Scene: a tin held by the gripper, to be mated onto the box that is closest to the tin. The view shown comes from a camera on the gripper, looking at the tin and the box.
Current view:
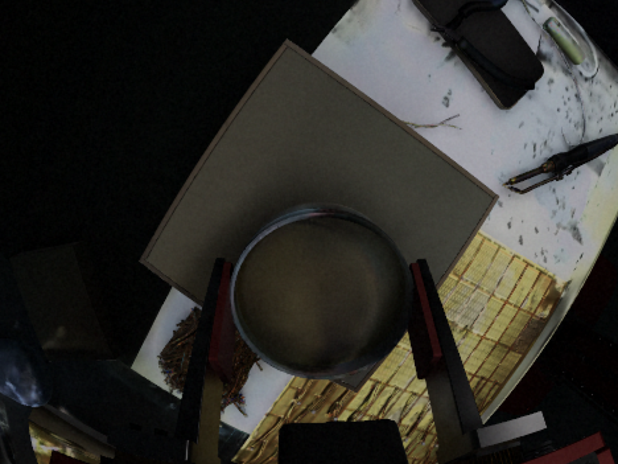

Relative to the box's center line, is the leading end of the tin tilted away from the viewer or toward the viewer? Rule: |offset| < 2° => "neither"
neither
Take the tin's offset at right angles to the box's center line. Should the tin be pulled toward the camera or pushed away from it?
pulled
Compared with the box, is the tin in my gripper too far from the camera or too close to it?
It's too far from the camera.
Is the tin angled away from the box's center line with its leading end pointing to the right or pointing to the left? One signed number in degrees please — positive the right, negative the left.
1
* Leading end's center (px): (320, 279)
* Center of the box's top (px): (321, 235)
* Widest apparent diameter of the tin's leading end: 155 px
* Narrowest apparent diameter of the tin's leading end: 144 px
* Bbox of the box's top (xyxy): [137, 36, 501, 394]
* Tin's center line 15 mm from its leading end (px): (321, 291)
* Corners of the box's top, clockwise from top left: (286, 36), (501, 196), (357, 394), (137, 261)
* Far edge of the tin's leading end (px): (333, 345)
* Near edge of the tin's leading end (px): (306, 202)
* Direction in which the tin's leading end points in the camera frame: [-0.13, 0.00, 0.99]
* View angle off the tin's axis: 20°
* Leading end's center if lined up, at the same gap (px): (322, 241)
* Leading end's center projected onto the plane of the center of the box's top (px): (318, 269)
